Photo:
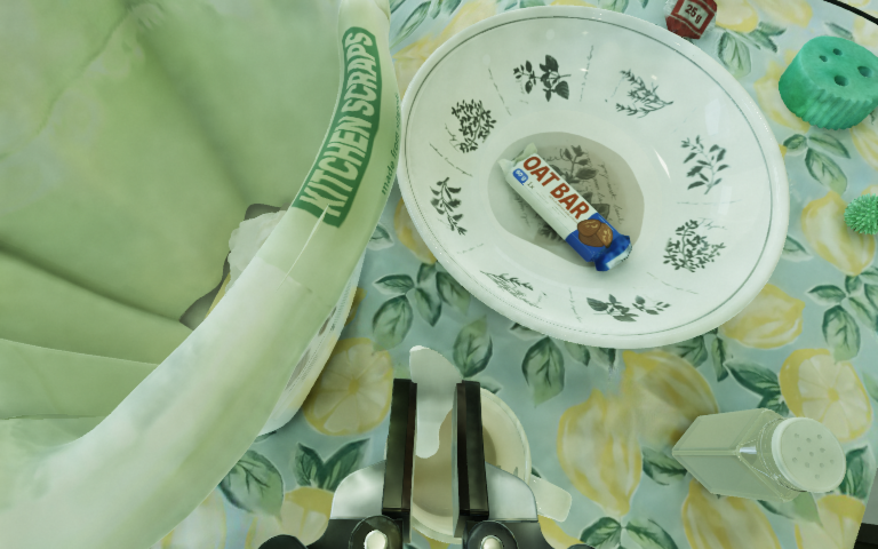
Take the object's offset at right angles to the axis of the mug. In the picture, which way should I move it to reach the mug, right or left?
right
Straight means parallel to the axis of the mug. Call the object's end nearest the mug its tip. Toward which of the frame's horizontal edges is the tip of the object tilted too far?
Toward the bottom edge
